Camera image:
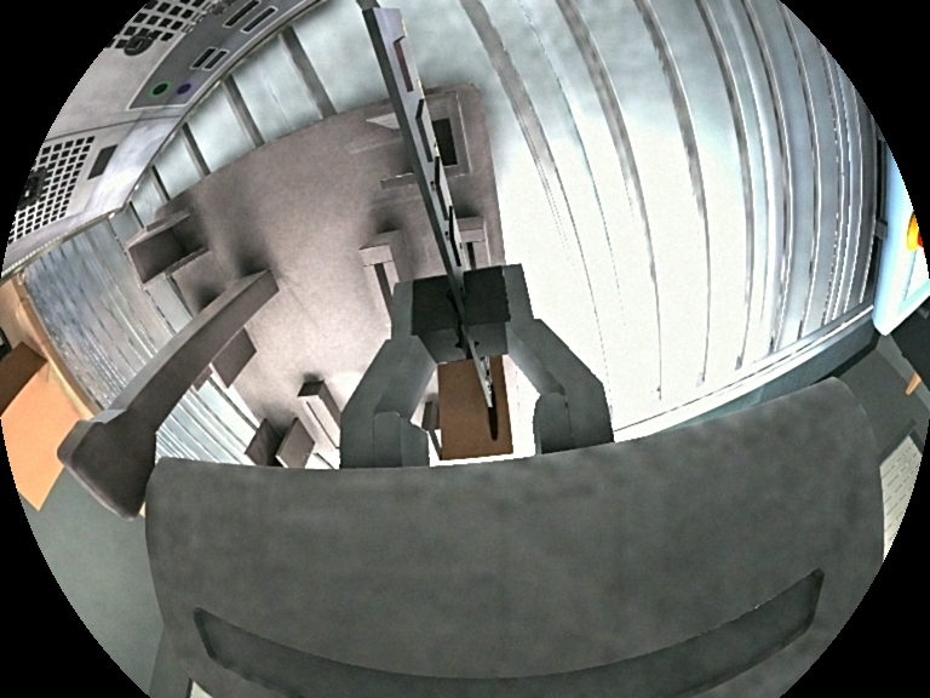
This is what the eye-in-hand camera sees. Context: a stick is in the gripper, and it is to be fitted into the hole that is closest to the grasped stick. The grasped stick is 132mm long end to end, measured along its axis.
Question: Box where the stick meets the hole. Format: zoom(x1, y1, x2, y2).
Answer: zoom(280, 150, 640, 510)
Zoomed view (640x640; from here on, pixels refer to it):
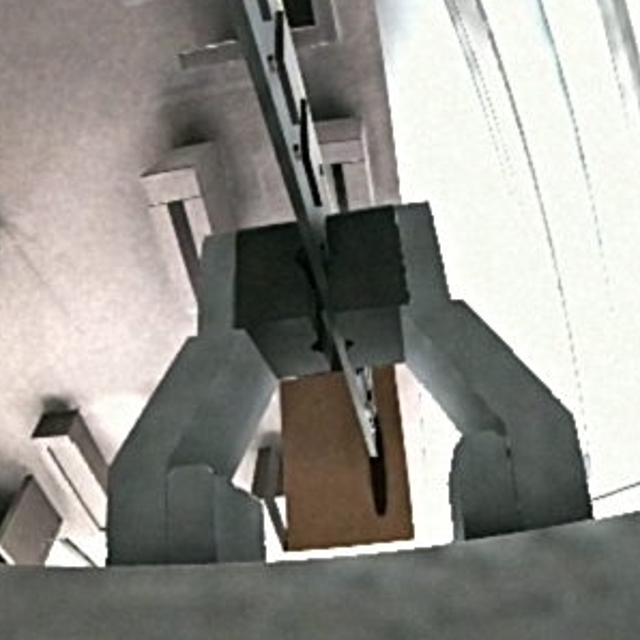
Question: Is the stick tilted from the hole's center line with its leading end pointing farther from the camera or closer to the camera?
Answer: Closer
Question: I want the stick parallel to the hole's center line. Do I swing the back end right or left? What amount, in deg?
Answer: 0°
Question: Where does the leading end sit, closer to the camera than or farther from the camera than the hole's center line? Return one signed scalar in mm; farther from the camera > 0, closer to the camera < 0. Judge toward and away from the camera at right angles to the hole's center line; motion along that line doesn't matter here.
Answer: +12.1
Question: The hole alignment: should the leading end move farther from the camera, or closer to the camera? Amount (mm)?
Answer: Closer, 12.1 mm
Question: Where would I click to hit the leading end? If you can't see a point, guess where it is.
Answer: (368, 399)
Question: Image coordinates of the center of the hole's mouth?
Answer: (374, 454)
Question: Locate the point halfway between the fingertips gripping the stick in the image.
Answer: (322, 233)
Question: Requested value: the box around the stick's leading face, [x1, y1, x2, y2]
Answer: [360, 346, 377, 456]
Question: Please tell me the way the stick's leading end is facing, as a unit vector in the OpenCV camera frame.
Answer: [0.18, 0.49, 0.85]
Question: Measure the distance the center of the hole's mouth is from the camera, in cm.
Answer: 14.6 cm
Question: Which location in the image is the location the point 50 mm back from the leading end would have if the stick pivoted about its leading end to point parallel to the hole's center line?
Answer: (340, 297)
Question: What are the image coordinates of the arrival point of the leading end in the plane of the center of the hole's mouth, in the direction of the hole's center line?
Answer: (370, 408)
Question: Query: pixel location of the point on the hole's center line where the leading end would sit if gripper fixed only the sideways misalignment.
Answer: (372, 446)
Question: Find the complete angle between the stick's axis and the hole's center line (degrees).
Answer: 5°
